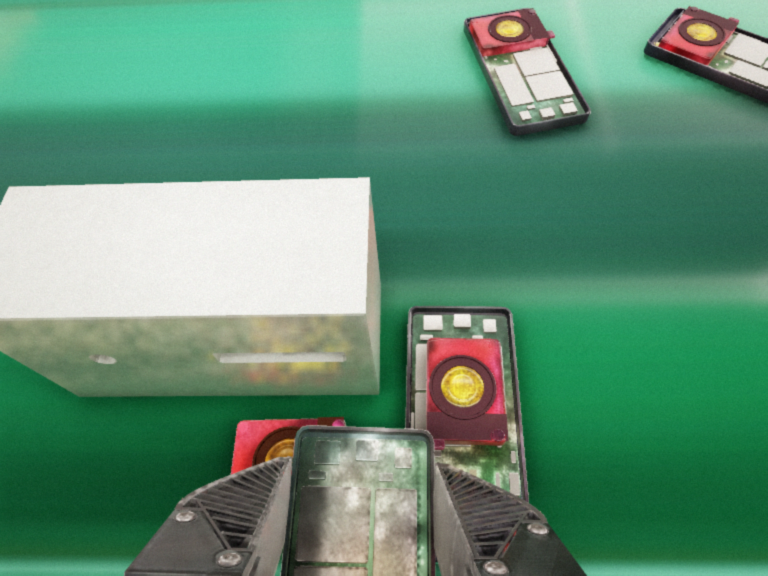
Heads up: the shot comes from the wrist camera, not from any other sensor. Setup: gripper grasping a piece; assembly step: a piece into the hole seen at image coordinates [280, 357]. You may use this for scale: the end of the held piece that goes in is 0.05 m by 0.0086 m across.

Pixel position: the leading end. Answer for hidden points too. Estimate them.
[365, 429]
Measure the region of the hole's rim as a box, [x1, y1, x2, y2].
[211, 351, 347, 362]
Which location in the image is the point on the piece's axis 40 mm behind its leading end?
[360, 551]
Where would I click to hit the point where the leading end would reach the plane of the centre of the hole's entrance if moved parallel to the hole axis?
[367, 359]
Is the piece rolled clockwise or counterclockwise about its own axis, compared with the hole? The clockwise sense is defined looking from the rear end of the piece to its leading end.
clockwise
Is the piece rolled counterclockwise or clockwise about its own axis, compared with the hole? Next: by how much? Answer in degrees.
clockwise, 6°
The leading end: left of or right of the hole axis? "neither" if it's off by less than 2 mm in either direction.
right
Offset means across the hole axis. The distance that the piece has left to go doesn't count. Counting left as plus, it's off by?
-33.7 mm
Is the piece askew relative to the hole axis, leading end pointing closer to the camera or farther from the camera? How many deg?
closer, 3°
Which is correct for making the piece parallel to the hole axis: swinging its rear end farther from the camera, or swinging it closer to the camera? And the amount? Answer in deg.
closer, 3°
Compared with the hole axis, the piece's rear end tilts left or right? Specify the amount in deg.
0°
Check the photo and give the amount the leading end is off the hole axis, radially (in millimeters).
33.8 mm
